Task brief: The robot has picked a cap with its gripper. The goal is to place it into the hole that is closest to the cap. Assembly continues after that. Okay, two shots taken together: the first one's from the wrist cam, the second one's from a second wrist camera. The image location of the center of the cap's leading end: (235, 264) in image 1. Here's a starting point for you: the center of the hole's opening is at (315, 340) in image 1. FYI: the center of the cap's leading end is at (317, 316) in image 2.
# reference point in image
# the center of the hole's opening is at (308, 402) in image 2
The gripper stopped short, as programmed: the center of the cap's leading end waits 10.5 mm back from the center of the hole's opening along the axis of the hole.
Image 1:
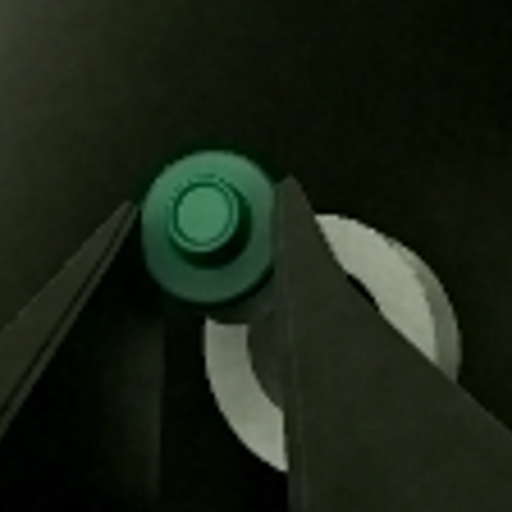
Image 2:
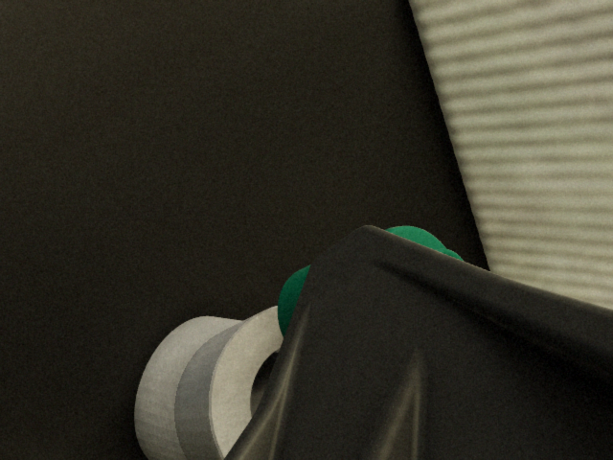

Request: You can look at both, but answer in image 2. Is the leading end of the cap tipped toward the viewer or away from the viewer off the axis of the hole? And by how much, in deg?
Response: 13 degrees toward
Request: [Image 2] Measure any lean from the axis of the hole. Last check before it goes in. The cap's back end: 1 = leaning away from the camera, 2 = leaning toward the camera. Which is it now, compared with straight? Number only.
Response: 1
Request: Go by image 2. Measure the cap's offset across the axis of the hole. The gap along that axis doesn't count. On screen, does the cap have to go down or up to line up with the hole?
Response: Down
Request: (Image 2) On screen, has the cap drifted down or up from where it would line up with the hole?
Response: Up
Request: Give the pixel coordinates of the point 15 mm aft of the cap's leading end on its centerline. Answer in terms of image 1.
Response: (219, 239)
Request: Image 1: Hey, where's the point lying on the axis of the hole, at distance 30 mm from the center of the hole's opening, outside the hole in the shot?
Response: (255, 341)
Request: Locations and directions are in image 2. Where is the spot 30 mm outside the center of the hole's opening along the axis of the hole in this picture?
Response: (393, 391)
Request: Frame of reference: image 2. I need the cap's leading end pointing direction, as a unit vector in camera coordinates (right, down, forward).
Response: [-0.59, 0.28, 0.76]
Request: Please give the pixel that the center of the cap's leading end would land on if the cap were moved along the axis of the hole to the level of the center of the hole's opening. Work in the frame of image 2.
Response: (294, 326)
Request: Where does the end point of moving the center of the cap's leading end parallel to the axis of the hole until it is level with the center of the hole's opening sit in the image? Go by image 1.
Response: (257, 268)
